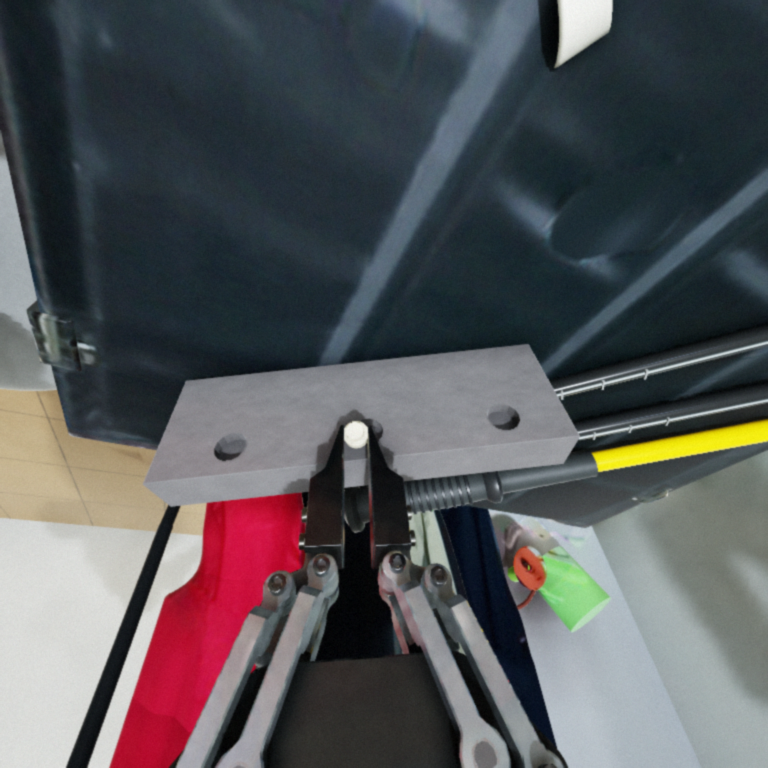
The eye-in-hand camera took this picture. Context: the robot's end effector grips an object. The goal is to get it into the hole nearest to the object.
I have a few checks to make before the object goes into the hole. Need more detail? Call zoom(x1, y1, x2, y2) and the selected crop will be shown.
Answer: zoom(320, 390, 420, 490)
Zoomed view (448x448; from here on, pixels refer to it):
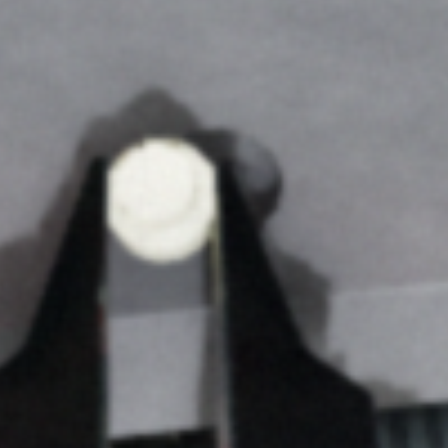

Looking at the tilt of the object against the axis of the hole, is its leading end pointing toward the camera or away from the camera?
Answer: Away

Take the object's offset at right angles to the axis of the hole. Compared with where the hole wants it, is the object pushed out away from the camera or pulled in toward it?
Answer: Pulled in

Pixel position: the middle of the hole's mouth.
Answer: [211, 186]

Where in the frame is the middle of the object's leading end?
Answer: [166, 208]

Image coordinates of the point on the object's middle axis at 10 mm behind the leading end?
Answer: [155, 181]

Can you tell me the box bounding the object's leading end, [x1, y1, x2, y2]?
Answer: [110, 154, 221, 263]

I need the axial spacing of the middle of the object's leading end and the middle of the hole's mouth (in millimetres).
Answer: 4.2 mm

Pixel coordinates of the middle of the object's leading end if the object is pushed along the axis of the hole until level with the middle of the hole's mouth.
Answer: [171, 229]
